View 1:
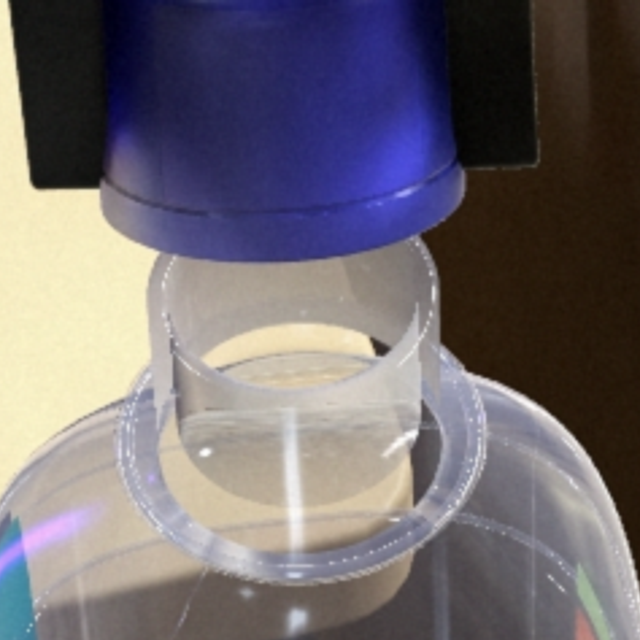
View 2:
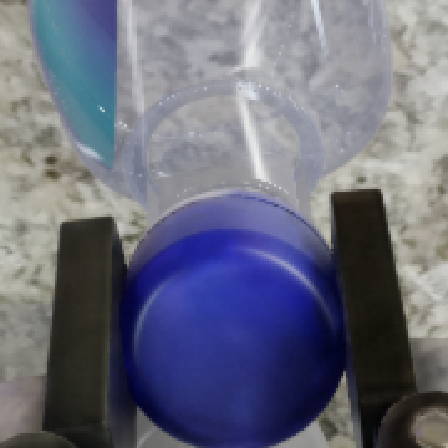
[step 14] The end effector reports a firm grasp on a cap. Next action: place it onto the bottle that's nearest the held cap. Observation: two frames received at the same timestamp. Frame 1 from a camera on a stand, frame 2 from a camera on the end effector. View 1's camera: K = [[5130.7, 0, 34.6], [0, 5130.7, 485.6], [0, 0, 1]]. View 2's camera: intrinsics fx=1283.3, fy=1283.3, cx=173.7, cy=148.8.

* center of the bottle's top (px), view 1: [292, 292]
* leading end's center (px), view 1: [282, 198]
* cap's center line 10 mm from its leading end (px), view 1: [276, 86]
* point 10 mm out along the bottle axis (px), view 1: [288, 214]
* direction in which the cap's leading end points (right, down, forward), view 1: [0.07, 0.91, 0.40]
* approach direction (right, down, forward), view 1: [0.07, 0.64, 0.77]
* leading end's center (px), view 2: [232, 292]
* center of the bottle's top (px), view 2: [231, 241]
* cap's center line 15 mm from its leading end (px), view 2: [231, 328]
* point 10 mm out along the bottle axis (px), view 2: [235, 288]
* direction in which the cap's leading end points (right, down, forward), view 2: [0.05, -0.20, 0.98]
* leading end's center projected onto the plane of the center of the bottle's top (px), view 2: [227, 239]
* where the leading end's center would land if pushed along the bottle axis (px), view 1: [287, 288]
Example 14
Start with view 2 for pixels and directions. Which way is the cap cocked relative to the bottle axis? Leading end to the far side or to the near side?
far side
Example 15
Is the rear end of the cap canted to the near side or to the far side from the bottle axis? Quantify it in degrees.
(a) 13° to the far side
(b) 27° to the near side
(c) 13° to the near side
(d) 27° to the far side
b
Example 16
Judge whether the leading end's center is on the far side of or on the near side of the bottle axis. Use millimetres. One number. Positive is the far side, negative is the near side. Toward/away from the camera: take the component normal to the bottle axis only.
-0.5
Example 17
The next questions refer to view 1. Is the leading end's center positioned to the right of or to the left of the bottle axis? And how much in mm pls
0.4 mm left
